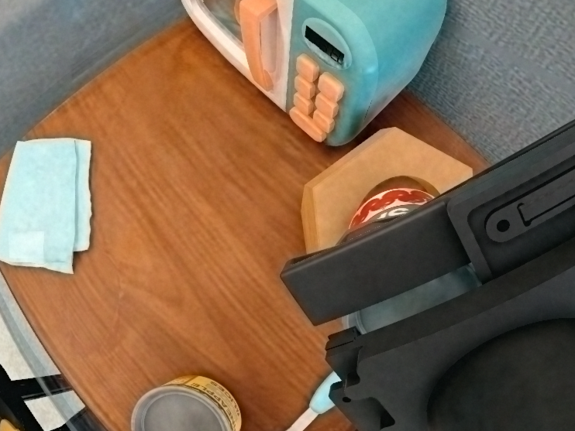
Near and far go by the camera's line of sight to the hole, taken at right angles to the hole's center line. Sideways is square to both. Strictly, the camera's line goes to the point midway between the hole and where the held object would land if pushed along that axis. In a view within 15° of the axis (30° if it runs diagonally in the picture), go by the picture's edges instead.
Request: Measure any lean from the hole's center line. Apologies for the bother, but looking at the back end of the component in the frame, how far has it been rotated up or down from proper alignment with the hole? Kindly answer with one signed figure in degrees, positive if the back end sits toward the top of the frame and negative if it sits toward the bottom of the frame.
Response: -18°

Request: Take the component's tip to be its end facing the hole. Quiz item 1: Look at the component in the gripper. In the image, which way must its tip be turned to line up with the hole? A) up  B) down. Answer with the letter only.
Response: B

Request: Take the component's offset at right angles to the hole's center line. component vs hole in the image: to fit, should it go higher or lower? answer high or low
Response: high

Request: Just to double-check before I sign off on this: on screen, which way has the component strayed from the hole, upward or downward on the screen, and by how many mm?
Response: Downward, 7.1 mm

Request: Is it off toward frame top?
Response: No

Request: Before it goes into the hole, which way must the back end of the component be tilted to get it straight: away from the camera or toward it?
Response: The back end must be tilted 12° away from the camera.

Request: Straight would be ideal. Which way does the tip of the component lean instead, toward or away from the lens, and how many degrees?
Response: Away from the lens, 12°

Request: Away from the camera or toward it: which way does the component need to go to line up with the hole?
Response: away
